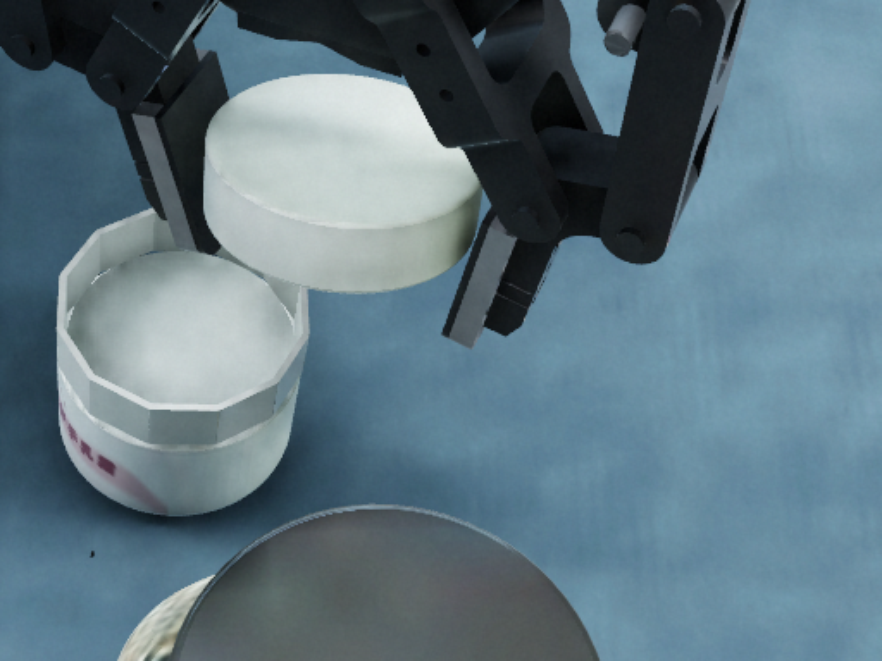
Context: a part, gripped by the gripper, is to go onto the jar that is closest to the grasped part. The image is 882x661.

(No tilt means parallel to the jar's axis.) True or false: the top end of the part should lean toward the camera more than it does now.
True
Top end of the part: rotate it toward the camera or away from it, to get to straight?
Toward
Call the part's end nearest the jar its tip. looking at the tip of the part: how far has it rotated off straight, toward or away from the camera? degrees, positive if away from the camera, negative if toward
-16°
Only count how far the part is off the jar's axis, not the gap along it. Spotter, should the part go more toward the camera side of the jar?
Yes
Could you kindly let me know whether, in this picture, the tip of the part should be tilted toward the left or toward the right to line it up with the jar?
The tip should be tilted toward the left.
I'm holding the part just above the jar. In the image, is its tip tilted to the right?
Yes
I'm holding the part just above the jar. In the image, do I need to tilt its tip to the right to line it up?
No
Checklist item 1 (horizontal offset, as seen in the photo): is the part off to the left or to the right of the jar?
Right
